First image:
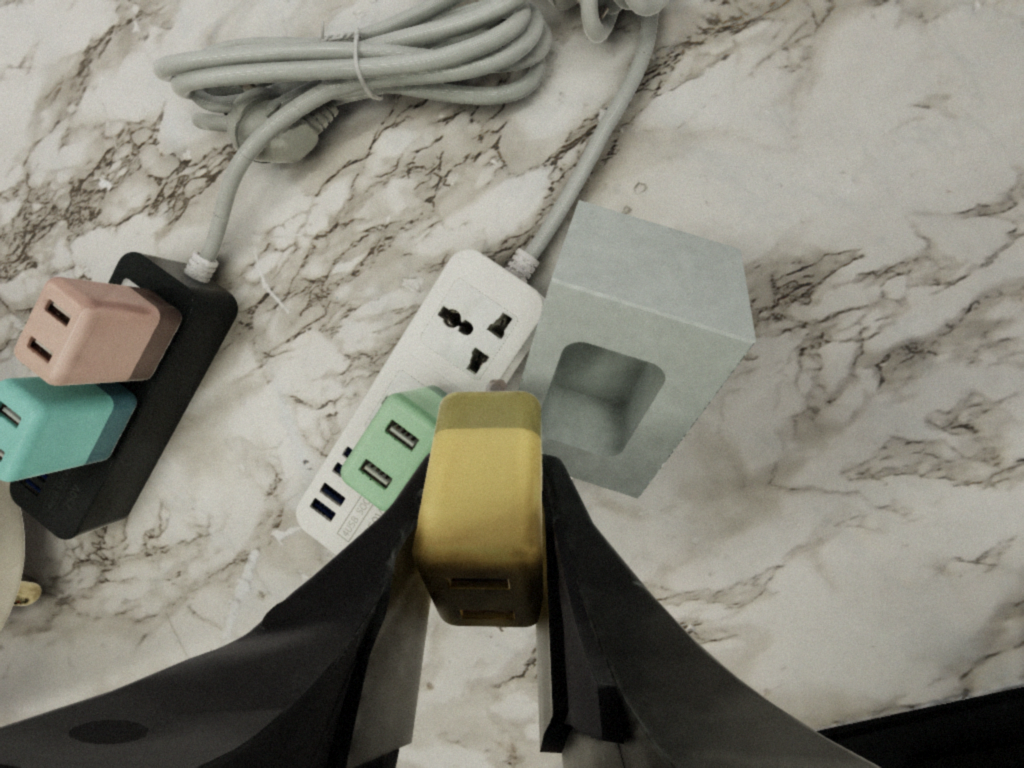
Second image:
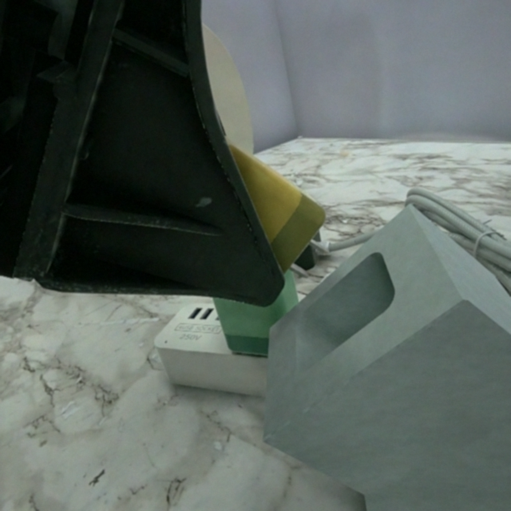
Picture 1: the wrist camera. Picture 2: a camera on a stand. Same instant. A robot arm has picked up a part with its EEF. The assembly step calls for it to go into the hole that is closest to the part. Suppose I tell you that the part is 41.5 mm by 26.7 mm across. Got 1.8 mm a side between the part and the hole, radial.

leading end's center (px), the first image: [498, 395]
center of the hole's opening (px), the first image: [594, 405]
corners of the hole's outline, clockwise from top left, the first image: [567, 336], [672, 369], [616, 460], [532, 433]
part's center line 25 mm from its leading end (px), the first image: [493, 461]
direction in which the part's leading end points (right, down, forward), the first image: [0.04, -0.72, 0.69]
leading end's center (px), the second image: [316, 263]
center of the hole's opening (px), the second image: [338, 311]
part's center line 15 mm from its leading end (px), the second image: [289, 247]
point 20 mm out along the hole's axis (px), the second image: [294, 281]
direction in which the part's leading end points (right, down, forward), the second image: [0.78, 0.43, 0.45]
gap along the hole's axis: 5 mm
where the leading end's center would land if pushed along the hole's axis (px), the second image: [325, 269]
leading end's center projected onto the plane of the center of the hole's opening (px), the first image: [503, 384]
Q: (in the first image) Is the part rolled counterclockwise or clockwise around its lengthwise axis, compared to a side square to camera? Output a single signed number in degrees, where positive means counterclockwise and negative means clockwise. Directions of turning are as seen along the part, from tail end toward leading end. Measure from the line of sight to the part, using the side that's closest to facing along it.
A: 8
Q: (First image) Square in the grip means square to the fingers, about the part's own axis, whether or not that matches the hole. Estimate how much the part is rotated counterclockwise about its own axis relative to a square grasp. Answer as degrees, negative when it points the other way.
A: 6
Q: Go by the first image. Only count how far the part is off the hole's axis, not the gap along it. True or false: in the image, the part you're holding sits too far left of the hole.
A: True
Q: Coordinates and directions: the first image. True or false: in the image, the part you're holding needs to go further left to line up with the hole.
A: False
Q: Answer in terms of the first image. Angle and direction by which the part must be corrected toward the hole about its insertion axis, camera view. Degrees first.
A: 14° clockwise
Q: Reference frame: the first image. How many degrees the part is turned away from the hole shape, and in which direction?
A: 14° counterclockwise
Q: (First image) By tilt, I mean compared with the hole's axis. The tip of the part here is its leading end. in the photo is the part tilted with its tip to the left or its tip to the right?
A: left
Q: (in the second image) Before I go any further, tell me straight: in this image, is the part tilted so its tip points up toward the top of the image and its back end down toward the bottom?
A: Yes
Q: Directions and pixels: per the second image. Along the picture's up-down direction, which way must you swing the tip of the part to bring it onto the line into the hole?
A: Downward
